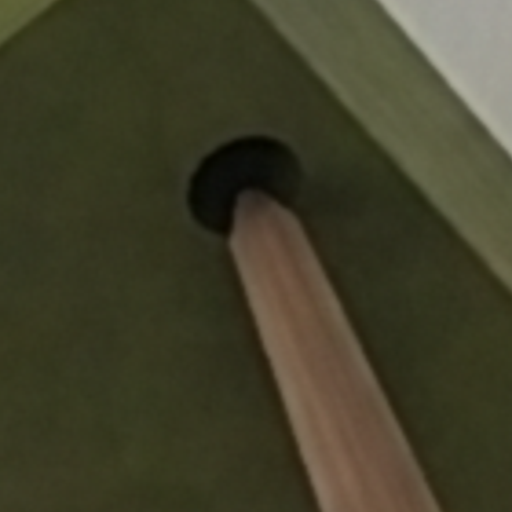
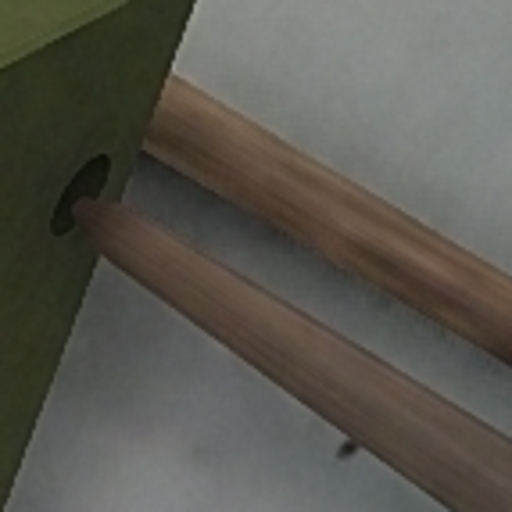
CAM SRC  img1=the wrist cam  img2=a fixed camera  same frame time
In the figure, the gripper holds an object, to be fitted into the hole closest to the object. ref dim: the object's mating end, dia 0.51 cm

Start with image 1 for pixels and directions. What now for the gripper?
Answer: Tilt the object's tail end 3 degrees right, pivoting on its leading end. Move the object 0.7 mm to the near side. Then guide it straight in.
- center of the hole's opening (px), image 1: [245, 186]
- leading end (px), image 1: [249, 198]
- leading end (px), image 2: [77, 205]
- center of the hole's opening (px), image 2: [80, 195]
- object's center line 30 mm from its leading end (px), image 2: [471, 468]
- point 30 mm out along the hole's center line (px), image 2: [486, 448]
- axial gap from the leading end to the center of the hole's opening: 0.2 mm
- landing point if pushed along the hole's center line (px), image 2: [75, 204]
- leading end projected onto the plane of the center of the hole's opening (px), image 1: [248, 196]
